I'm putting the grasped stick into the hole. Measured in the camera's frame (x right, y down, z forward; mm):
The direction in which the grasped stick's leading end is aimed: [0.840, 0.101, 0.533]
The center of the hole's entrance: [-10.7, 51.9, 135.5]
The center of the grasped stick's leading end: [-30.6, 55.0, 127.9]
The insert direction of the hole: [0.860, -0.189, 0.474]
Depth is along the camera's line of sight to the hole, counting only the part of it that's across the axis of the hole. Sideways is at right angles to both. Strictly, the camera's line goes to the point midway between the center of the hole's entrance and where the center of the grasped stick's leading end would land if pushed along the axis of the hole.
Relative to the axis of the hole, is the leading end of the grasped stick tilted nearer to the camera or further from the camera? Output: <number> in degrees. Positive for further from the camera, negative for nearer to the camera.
+11
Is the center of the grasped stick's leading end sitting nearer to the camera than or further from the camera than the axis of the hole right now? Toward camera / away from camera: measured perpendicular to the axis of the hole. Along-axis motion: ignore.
Further
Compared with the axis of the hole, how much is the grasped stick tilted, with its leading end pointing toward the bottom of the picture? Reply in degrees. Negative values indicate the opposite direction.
+13
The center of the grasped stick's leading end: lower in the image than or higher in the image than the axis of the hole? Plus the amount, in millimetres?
2 mm higher
